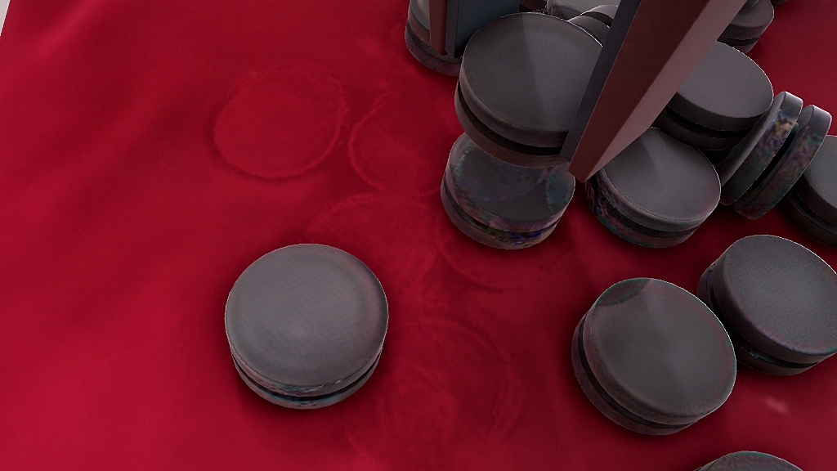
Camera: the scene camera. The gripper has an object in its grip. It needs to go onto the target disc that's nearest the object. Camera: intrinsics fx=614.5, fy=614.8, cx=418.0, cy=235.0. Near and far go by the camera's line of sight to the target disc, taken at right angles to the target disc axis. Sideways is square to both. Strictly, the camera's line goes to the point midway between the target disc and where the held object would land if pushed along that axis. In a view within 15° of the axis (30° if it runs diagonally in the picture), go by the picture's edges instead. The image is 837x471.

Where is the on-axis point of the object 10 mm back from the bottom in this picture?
(537, 78)
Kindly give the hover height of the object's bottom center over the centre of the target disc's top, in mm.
20.0 mm
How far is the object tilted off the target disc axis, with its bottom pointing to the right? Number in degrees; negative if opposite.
0
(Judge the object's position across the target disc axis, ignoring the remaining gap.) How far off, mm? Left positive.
2.6 mm
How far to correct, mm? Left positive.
-2.6 mm
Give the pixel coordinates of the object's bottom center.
(525, 108)
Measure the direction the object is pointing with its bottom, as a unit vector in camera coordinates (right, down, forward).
[-0.09, 0.46, 0.88]
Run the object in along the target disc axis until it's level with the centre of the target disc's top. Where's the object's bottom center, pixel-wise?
(503, 165)
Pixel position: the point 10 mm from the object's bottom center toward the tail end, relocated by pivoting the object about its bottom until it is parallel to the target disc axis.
(539, 74)
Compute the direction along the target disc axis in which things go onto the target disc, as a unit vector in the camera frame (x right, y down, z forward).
[-0.15, 0.56, 0.82]
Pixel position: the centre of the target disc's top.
(513, 168)
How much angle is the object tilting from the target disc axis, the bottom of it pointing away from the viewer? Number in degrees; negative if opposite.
8
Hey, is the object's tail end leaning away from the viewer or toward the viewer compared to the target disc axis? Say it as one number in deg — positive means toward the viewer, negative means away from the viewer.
8
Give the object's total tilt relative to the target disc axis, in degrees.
8°
